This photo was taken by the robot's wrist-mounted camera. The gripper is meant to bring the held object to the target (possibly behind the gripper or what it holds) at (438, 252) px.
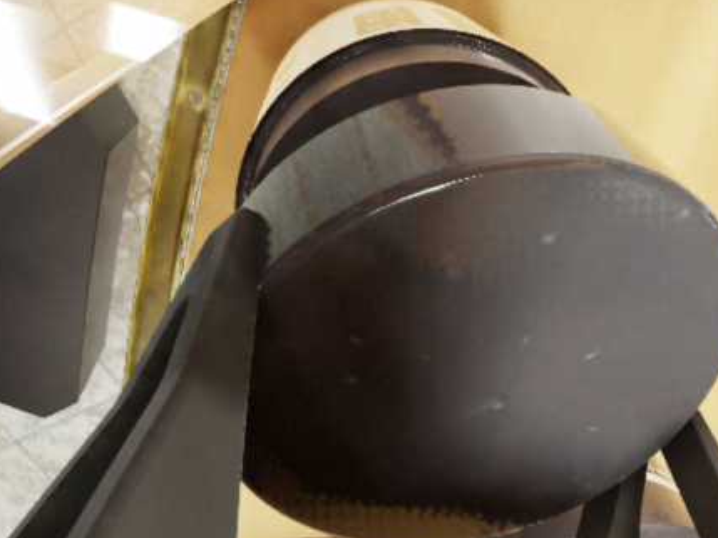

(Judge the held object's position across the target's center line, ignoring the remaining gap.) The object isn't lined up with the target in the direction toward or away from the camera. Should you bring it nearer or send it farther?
Nearer
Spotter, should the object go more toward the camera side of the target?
Yes
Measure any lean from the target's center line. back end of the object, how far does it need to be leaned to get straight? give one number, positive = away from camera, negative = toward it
-14°
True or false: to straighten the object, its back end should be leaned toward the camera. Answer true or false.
true
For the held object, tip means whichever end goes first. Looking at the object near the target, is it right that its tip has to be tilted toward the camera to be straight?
No
